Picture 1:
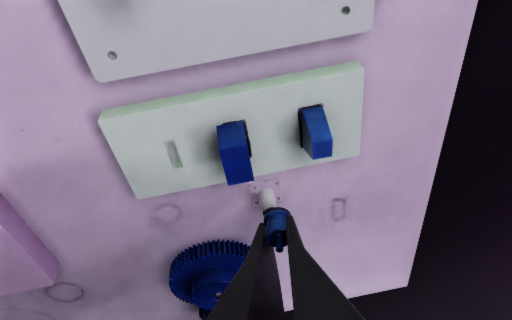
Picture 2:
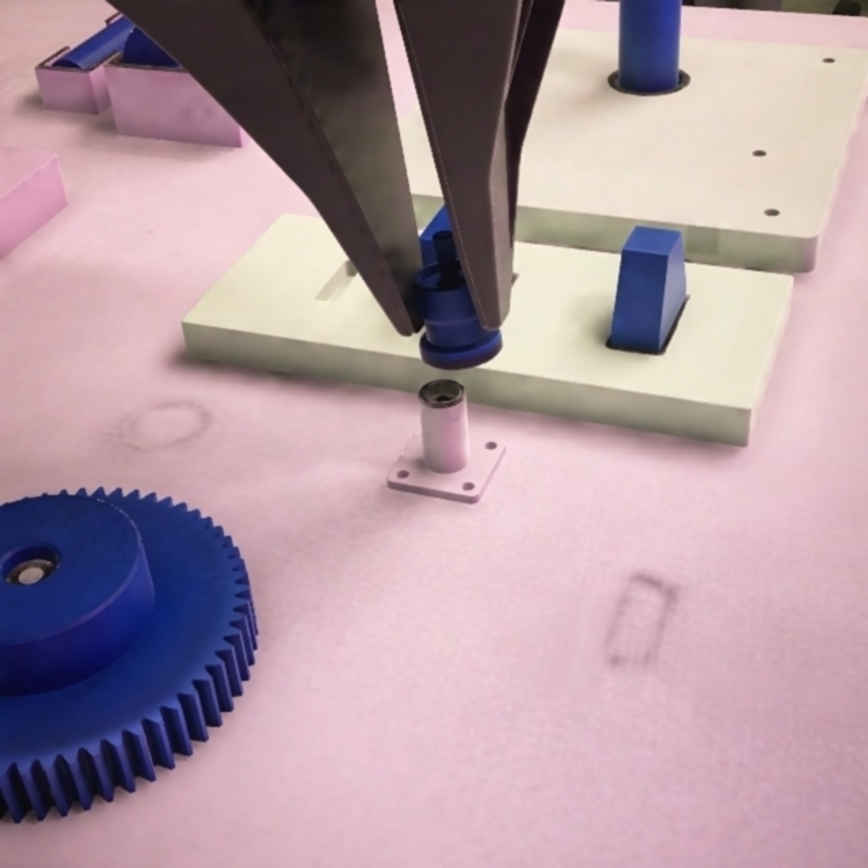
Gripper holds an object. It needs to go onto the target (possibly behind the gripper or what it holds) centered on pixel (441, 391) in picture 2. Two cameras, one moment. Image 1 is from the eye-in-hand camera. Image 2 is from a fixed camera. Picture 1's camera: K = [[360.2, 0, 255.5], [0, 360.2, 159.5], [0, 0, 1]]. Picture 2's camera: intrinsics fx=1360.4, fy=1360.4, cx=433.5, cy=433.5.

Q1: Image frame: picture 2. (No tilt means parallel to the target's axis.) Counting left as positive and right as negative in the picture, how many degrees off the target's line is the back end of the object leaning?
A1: 5.1°
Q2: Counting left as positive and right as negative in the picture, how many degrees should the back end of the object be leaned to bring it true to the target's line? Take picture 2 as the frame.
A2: -5.1°
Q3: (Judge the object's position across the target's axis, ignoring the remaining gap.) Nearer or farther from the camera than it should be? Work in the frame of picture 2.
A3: farther
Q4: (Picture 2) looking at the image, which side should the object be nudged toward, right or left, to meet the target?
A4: left
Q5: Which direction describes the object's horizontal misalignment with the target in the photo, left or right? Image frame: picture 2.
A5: Right
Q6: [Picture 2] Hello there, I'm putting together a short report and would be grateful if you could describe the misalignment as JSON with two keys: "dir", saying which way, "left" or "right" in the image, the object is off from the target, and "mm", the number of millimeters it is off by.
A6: {"dir": "right", "mm": 4}
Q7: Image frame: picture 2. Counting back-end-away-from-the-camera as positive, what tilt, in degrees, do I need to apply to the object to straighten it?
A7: -7.5 degrees
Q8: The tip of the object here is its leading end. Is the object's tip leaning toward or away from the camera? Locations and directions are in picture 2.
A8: It's leaning toward the camera.
